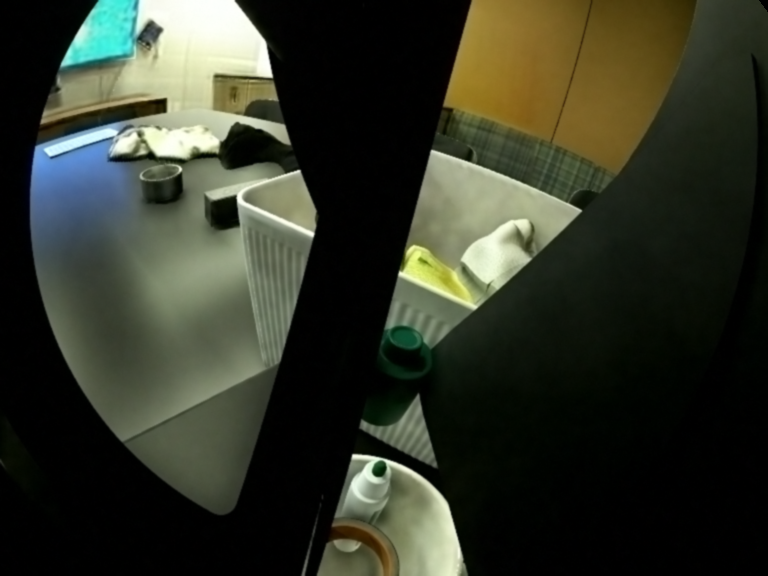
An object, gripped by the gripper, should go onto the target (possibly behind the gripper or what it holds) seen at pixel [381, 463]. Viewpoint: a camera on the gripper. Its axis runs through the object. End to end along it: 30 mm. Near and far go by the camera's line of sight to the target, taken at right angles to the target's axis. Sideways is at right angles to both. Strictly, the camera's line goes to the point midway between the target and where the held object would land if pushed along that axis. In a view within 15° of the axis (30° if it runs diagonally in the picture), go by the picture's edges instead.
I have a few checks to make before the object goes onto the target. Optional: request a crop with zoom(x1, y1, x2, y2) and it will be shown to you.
zoom(290, 320, 460, 490)
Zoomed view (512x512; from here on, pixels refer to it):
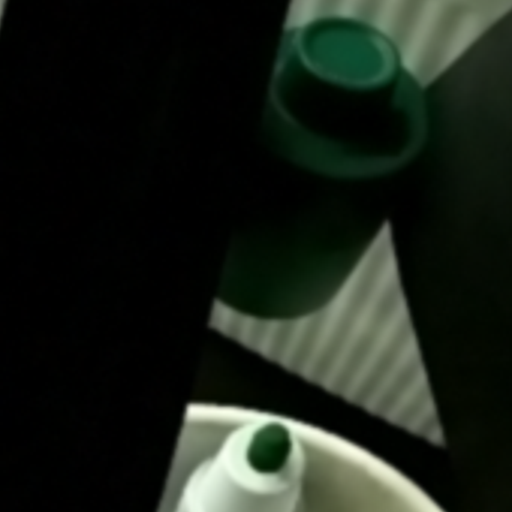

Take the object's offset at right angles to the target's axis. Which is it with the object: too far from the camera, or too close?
Too far from the camera, 4.3 mm.

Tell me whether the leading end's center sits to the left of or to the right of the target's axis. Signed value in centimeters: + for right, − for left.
-0.92

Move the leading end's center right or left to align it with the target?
right

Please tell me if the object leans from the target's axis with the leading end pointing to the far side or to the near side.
near side

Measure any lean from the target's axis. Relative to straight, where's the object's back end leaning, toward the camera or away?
It's leaning away from the camera.
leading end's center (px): (267, 255)
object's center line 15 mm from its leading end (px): (302, 162)
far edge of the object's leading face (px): (293, 200)
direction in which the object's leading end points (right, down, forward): [-0.23, 0.82, 0.53]
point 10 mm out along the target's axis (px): (293, 401)

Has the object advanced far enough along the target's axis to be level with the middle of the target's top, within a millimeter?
no
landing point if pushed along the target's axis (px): (221, 377)
